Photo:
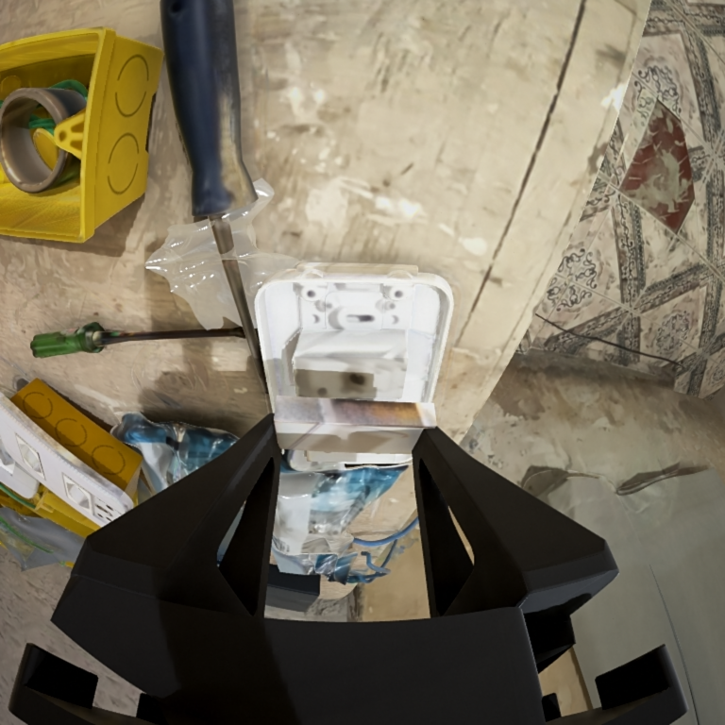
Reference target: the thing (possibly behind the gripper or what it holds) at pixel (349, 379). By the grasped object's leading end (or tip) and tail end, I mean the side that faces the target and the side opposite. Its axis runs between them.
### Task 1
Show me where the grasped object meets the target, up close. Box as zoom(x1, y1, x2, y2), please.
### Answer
zoom(260, 240, 510, 490)
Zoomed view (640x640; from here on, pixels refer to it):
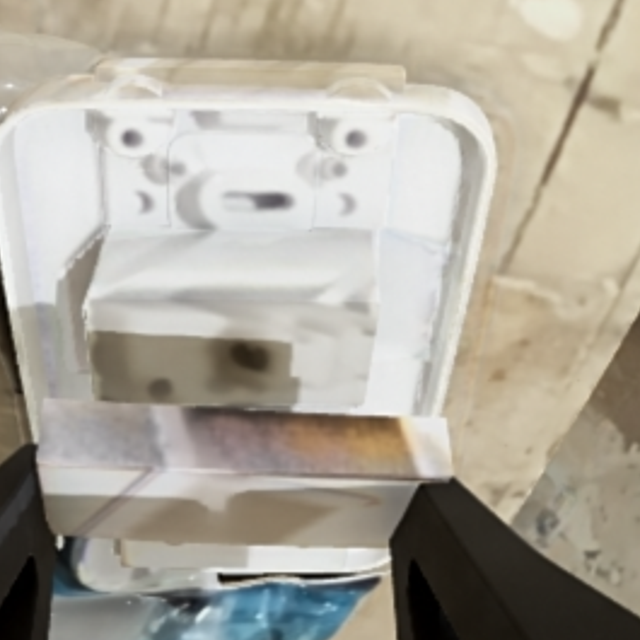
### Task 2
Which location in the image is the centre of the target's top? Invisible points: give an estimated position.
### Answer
[230, 356]
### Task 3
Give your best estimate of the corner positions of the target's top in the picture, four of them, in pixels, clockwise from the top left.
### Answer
[80, 295], [382, 302], [365, 409], [92, 404]
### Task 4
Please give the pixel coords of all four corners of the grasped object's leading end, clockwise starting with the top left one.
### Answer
[39, 395], [445, 417], [384, 513], [52, 498]
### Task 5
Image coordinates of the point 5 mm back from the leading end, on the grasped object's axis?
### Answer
[233, 500]
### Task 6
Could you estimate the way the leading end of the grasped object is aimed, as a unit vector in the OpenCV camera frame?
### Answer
[-0.02, -0.81, 0.58]
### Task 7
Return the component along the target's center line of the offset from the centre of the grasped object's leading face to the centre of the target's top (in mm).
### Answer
33.6 mm
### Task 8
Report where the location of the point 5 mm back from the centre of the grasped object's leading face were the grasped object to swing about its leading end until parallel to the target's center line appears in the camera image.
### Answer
[232, 494]
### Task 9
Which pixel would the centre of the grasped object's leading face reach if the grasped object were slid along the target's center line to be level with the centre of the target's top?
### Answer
[234, 296]
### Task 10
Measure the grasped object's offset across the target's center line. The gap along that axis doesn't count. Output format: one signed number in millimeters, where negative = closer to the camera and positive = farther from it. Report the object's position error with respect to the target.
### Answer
-12.1
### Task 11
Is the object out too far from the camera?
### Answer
No
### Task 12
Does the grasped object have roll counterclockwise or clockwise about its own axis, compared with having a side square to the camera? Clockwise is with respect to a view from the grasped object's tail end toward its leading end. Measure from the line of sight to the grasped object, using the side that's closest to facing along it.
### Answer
Clockwise
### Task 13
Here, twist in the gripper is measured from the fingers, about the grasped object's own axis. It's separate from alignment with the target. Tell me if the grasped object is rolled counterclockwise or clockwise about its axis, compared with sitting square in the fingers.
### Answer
Clockwise
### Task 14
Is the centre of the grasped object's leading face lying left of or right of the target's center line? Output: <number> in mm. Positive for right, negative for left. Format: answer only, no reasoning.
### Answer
+0.6
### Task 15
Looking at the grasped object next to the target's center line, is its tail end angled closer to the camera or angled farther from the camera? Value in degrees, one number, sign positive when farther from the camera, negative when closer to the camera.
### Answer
+15
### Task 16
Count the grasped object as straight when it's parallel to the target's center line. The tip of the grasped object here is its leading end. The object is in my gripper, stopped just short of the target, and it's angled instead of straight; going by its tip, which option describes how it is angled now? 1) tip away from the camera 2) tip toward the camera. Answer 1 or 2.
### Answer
2
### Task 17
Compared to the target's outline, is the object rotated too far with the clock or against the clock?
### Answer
with
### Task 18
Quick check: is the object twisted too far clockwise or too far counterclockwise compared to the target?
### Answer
clockwise
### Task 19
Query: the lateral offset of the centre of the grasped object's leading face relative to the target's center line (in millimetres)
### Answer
12.1 mm
